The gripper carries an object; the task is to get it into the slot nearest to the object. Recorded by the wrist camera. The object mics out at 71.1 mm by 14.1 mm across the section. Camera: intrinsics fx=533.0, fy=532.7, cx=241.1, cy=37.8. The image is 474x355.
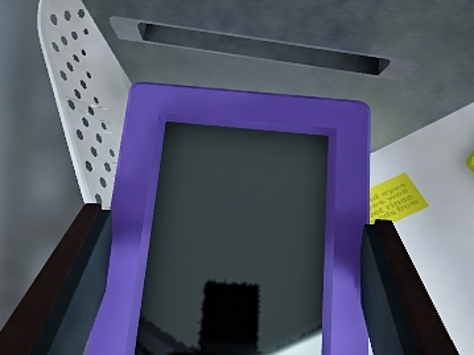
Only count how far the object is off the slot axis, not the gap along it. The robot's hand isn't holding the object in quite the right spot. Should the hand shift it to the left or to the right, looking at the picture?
It should shift it to the right.
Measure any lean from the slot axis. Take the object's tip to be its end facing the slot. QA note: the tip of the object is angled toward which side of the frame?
Left
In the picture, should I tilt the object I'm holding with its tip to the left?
No
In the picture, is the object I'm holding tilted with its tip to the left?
Yes
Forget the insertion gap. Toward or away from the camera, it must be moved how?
Toward the camera
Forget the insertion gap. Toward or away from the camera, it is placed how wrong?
Too far away from the camera
